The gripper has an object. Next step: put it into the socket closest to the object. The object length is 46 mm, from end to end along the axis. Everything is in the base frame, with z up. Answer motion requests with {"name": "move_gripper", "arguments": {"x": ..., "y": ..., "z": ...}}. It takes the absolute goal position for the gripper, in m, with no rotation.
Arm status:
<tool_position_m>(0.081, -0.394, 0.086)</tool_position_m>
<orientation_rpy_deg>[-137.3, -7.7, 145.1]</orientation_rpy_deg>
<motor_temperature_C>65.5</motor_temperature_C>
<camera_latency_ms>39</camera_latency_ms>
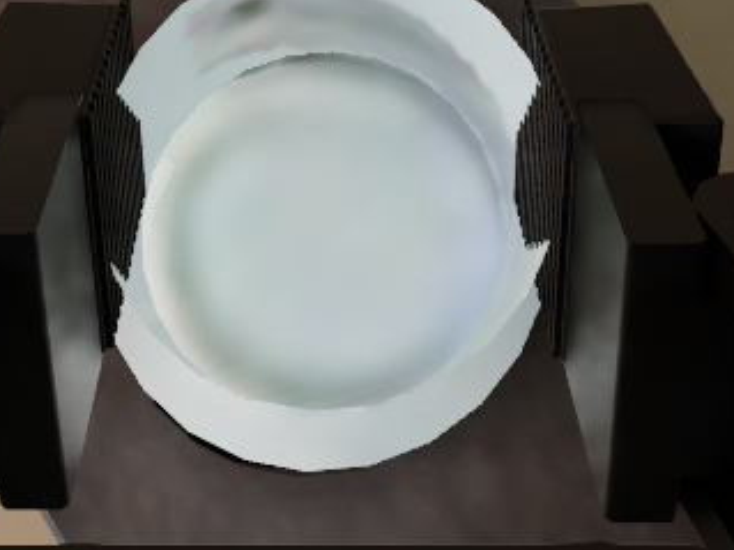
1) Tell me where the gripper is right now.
(0.081, -0.394, 0.086)
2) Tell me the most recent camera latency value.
39 ms
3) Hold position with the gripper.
{"name": "move_gripper", "arguments": {"x": 0.081, "y": -0.394, "z": 0.086}}
